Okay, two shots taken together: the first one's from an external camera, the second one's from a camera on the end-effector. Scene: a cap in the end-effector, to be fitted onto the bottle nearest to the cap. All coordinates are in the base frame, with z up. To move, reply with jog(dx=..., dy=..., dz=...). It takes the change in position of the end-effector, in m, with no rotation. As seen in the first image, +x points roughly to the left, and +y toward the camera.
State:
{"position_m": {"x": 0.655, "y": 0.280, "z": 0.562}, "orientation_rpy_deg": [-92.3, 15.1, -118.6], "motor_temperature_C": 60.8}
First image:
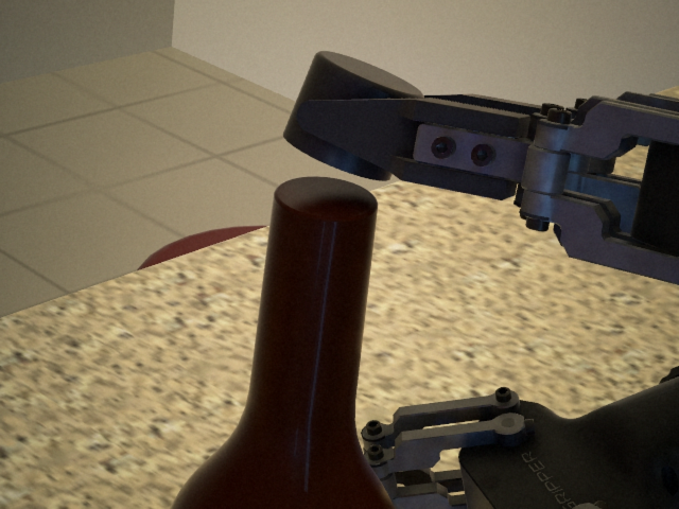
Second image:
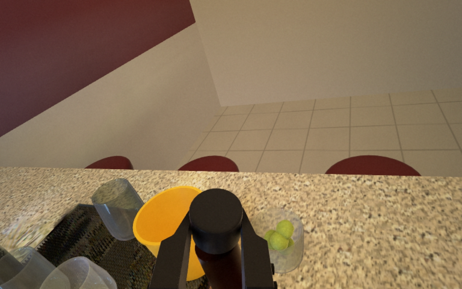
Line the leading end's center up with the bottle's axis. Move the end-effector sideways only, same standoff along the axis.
jog(dx=0.002, dy=0.004, dz=0.000)
